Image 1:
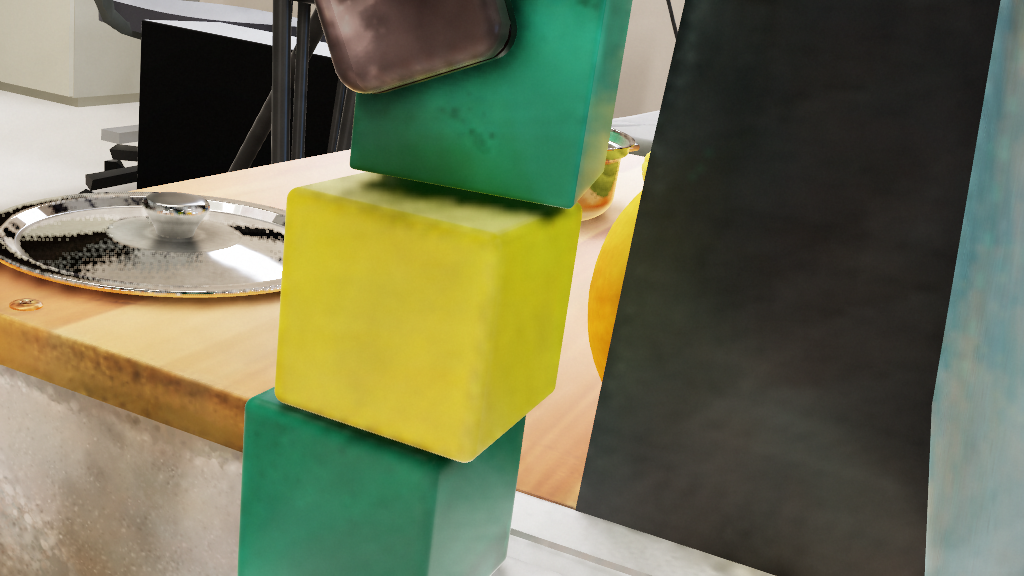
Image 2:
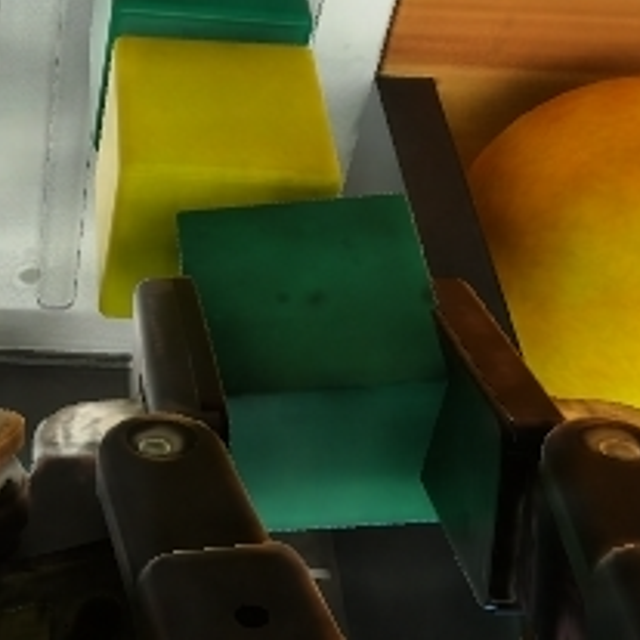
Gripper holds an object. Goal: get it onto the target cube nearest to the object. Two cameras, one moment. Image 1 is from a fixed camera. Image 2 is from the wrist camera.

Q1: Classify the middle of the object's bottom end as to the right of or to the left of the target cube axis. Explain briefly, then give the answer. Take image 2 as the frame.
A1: Leading end at (290, 275), target cube at (215, 257)
Gap along the axis ≈ 1.7 mm
Pushed straight on, it lands at (289, 265)
Its miss has a component of 71.9 px to the right
Scale that way ≈ 7.46 px/mm
Offset = 71.9 / 7.46 = 9.6 mm
Answer: right
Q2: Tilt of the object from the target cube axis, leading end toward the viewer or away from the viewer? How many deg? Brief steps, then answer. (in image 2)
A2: If it were straight, the object would be seen about 49° from end-on
It's seen about 49° from end-on
Its back end leans 49 - 49 = 0°
Answer: 0°
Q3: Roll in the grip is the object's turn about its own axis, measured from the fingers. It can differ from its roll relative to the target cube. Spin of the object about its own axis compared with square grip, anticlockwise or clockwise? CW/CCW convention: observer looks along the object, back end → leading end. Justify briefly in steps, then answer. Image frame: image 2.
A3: Across its leading end, its midline runs from (182, 284) to (401, 266)
Square in the fingers, that would run from (182, 275) to (399, 275)
So it's rolled about 7° anticlockwise
Answer: anticlockwise
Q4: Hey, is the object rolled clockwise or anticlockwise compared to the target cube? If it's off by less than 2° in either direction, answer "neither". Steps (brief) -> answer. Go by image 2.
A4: Across its leading end, its midline runs from (182, 284) to (401, 266)
Matched to the target cube, that would run from (183, 270) to (398, 280)
So it's rolled about 11° anticlockwise
Answer: anticlockwise
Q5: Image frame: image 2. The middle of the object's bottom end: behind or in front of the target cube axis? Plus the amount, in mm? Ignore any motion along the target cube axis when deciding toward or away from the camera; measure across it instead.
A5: behind, 3.5 mm
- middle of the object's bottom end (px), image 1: (486, 171)
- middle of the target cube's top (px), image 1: (444, 192)
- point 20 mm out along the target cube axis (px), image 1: (463, 35)
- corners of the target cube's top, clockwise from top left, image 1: (283, 183), (402, 158), (587, 200), (500, 237)
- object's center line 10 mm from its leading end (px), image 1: (495, 99)
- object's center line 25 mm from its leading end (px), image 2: (318, 432)
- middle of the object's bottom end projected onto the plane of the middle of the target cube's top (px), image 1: (484, 184)
